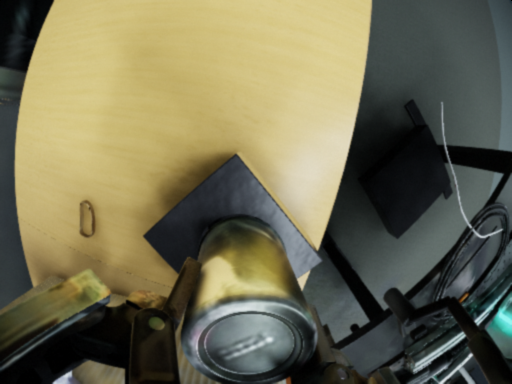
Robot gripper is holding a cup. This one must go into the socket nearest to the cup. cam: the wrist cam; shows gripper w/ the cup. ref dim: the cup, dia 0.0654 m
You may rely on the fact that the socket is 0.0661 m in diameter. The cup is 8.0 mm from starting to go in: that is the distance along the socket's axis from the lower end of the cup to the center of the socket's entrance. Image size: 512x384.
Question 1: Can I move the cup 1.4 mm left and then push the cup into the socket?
Not yet. Swing the cup's back end 4° left and 9° away from the camera, pivoting on its leading end. Then make that move, and slide it straight in.
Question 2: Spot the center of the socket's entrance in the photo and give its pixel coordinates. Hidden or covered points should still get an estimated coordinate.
(240, 255)
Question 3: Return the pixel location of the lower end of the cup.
(242, 260)
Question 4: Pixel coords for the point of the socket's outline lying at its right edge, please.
(284, 259)
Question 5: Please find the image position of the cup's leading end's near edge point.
(246, 215)
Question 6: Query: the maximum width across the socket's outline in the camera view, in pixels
86 px
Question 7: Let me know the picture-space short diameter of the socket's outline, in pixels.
74 px
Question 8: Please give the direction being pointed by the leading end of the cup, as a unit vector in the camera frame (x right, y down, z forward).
[-0.09, -0.06, 0.99]
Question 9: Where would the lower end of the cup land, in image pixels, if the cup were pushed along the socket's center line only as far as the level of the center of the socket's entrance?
(242, 254)
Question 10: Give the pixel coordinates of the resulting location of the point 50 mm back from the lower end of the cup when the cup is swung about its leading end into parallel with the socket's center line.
(237, 305)
